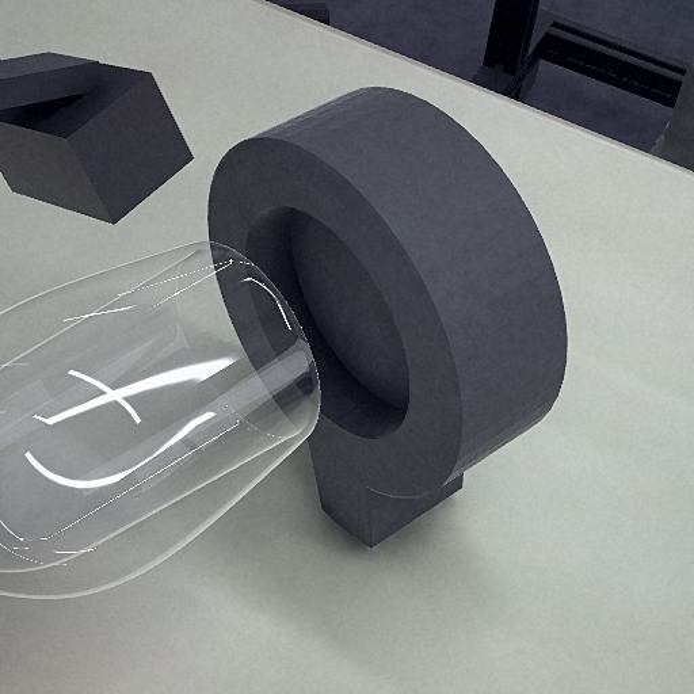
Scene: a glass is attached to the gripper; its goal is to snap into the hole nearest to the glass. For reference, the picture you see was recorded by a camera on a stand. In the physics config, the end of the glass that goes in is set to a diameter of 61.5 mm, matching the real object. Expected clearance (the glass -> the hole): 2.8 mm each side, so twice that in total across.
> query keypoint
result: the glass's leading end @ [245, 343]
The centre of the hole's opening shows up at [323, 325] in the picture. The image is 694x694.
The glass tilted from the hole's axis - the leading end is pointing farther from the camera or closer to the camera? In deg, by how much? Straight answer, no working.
farther, 5°
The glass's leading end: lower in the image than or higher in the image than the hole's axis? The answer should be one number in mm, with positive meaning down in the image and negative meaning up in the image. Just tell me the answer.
-5.6
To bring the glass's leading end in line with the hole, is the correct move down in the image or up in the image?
down
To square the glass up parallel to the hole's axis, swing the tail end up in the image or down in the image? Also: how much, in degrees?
up, 1°
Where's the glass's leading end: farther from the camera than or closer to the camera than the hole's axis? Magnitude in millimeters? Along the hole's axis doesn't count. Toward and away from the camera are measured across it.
closer, 2.4 mm
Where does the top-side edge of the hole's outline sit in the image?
[261, 212]
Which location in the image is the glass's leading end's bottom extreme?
[301, 441]
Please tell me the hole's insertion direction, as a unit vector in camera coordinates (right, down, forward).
[0.76, -0.44, 0.48]
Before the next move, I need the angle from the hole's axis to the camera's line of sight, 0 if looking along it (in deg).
62°
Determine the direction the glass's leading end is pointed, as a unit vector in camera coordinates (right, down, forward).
[0.72, -0.44, 0.54]
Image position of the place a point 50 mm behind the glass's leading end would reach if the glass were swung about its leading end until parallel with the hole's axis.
[75, 435]
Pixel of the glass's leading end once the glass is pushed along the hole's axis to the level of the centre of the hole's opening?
[317, 304]
